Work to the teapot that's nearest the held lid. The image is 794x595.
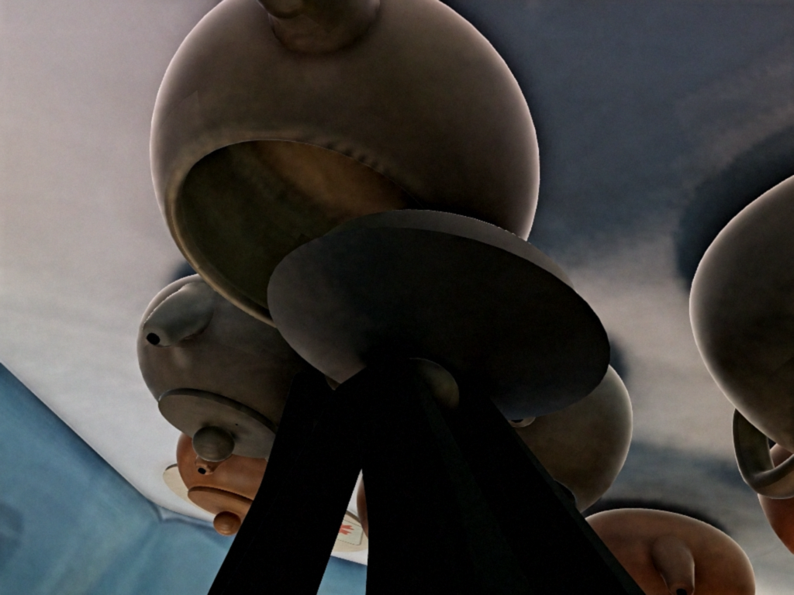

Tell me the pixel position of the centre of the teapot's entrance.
x=312, y=261

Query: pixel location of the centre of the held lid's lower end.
x=437, y=308

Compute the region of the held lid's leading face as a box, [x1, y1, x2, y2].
[305, 207, 582, 376]

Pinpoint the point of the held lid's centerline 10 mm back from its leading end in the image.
x=426, y=355

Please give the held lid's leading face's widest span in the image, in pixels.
281 px

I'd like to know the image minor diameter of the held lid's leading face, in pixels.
162 px

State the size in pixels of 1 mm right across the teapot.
5.3

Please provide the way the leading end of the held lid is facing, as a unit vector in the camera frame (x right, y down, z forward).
[0.23, -0.79, 0.57]

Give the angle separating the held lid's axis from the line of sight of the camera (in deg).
55.6°

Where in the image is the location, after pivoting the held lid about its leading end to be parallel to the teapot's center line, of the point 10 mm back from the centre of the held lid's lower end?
x=426, y=353

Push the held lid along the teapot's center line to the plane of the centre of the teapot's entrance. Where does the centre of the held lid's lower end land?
x=440, y=293

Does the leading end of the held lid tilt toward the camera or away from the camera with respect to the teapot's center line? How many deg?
Toward, 3.8°

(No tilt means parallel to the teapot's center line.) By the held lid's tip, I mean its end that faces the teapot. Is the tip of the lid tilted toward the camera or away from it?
toward

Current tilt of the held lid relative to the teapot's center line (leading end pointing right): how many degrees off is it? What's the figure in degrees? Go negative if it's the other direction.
-0.9

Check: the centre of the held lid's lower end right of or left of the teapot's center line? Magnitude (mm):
Right, 24.9 mm

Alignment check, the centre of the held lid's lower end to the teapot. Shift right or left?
Left
